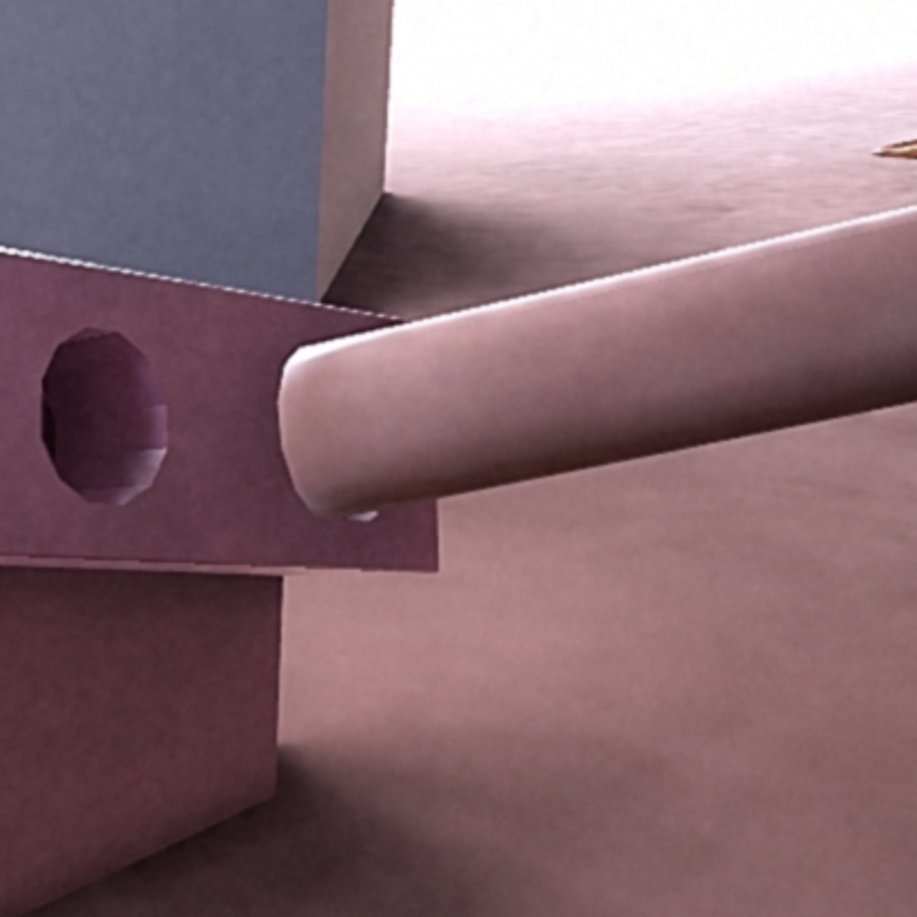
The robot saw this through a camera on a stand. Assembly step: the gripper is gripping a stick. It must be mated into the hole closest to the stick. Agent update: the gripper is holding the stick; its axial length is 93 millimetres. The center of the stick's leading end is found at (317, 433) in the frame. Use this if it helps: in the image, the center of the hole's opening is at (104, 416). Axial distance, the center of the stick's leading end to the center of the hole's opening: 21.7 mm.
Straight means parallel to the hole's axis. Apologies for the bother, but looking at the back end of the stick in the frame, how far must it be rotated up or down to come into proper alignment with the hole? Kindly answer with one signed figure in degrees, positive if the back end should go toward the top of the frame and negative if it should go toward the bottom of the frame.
-1.7°
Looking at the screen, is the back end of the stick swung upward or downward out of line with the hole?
upward
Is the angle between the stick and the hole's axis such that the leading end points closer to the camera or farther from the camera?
Closer
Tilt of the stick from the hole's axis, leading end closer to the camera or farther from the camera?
Closer
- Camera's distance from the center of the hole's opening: 12.8 cm
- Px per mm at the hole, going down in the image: 12.3
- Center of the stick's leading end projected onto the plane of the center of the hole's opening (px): (113, 455)
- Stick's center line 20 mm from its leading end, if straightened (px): (574, 405)
